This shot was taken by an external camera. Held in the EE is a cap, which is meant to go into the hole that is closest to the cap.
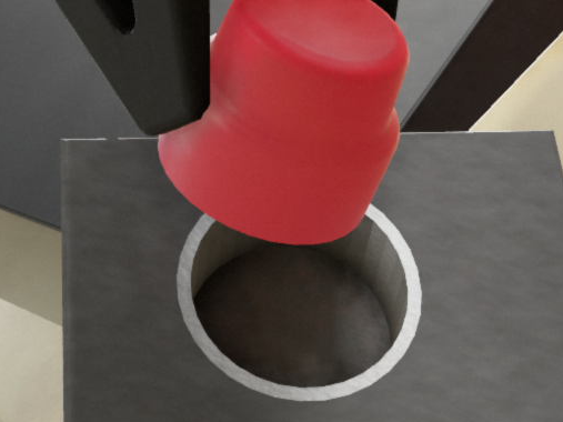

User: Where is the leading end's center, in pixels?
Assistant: (262, 172)
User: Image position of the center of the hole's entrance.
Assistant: (300, 284)
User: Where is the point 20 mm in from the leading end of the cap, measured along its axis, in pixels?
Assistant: (304, 71)
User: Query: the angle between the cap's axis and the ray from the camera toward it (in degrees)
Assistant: 54
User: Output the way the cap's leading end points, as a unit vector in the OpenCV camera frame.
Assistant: [-0.32, 0.77, 0.55]
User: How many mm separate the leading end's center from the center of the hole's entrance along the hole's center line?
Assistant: 17.6 mm
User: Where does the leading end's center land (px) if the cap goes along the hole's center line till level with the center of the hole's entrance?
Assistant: (252, 232)
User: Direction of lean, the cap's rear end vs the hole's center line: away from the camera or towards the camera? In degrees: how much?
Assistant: 19° away
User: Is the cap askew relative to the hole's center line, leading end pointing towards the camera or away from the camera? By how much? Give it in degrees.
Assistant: 19° towards
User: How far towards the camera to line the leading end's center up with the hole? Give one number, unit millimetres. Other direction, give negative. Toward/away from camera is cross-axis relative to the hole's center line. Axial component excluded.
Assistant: 8.0
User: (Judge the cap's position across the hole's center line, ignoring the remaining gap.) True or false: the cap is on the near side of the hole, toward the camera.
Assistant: False
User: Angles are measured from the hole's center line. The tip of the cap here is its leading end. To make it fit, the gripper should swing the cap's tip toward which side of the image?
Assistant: Right
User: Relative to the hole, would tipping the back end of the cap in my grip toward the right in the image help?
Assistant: No
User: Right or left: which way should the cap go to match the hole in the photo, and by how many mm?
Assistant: Right, 9.0 mm
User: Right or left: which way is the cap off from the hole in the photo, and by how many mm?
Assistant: Left, 9.0 mm
